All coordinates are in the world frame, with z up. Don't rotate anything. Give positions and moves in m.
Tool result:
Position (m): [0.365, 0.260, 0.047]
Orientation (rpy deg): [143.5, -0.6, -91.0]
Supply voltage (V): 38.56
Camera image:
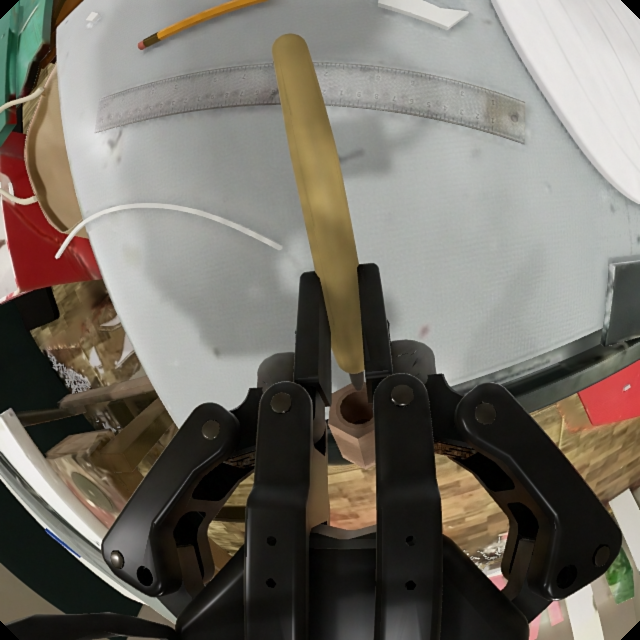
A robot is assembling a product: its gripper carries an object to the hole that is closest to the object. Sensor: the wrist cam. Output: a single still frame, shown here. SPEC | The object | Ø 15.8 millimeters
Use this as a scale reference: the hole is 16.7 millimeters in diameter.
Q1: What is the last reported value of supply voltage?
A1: 38.56 V
